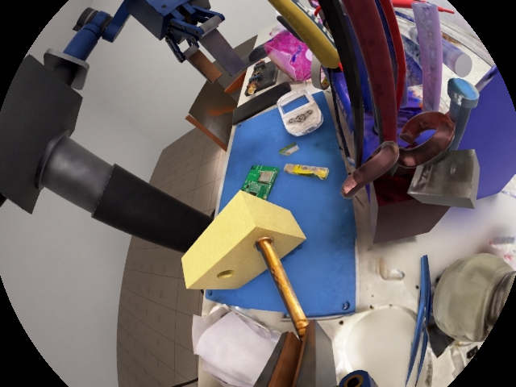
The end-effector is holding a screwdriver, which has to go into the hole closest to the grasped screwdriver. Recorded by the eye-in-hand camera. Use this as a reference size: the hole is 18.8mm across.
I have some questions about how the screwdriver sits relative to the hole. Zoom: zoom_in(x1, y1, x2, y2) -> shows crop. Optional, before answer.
zoom_in(230, 200, 330, 300)
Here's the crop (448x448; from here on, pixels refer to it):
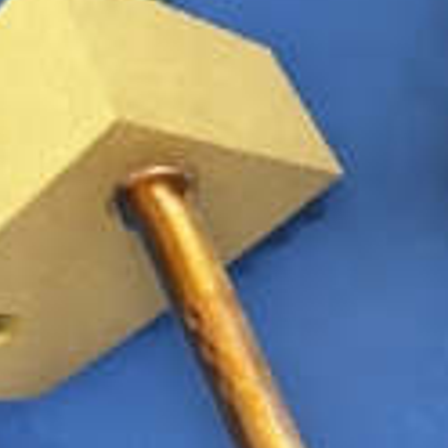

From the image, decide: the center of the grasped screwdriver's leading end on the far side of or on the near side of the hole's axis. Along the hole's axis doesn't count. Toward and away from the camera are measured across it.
Near side

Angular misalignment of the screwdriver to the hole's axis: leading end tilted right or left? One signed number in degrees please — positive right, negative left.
1
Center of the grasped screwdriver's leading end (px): (149, 180)
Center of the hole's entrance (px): (153, 194)
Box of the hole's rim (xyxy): [105, 163, 201, 222]
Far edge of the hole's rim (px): (162, 214)
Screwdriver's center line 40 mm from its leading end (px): (238, 382)
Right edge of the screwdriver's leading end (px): (189, 163)
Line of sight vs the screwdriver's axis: 61°
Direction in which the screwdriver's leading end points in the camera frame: [-0.33, -0.65, 0.68]

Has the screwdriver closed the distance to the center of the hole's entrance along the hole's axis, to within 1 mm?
Yes
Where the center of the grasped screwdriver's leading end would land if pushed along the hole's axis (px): (148, 177)
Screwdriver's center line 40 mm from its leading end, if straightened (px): (242, 382)
